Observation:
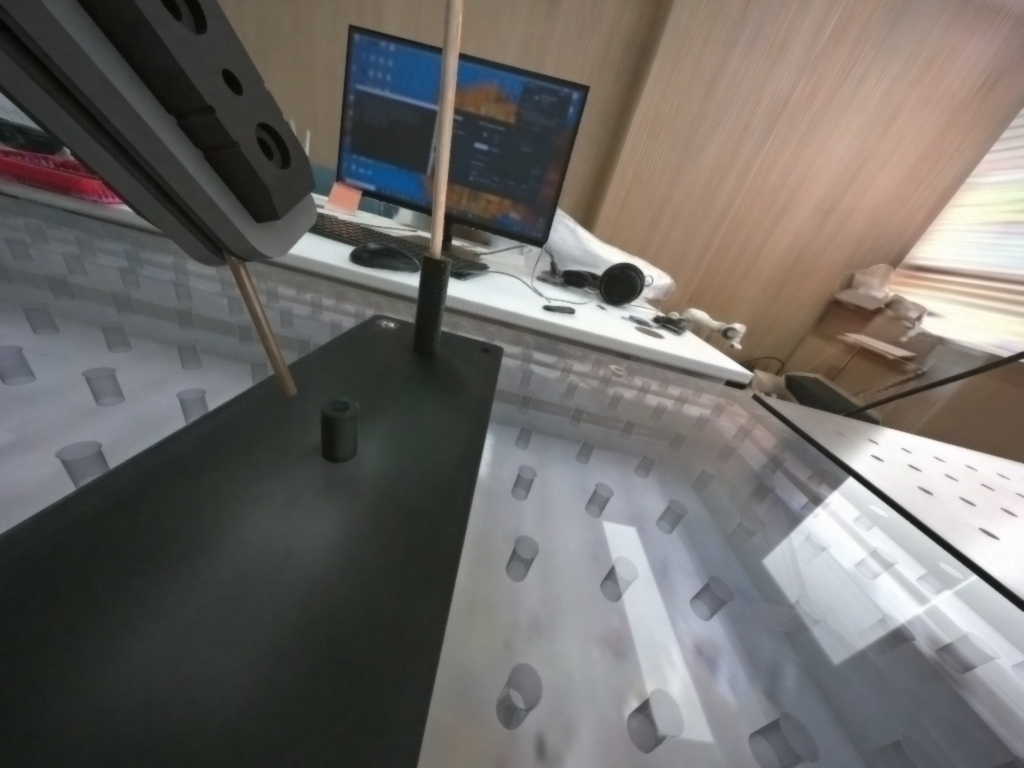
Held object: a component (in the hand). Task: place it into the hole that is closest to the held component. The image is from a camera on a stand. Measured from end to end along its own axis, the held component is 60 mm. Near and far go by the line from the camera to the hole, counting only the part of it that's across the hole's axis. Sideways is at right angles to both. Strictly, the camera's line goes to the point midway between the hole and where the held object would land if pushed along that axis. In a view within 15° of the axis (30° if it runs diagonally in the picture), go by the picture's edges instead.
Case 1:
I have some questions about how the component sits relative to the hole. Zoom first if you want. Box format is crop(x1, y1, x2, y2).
crop(200, 300, 380, 480)
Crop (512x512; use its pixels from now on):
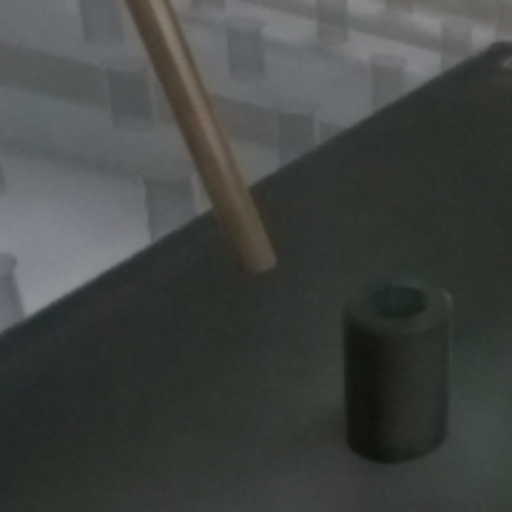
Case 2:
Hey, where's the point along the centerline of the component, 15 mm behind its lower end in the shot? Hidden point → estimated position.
(180, 79)
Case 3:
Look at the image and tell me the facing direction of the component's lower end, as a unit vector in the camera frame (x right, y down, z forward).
[0.12, 0.92, 0.36]
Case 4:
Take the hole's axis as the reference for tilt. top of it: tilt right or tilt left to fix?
right
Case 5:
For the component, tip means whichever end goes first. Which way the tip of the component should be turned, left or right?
It should be turned to the left.
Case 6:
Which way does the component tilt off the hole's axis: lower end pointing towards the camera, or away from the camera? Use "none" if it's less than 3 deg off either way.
towards
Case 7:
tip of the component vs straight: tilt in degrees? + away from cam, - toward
-16.8°
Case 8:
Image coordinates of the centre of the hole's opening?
(398, 302)
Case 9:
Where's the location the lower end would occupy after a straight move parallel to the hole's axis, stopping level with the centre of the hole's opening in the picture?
(261, 285)
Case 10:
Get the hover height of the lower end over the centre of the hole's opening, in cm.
0.2
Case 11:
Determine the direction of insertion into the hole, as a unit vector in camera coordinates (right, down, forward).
[-0.25, 0.86, 0.46]
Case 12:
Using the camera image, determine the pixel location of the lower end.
(259, 269)
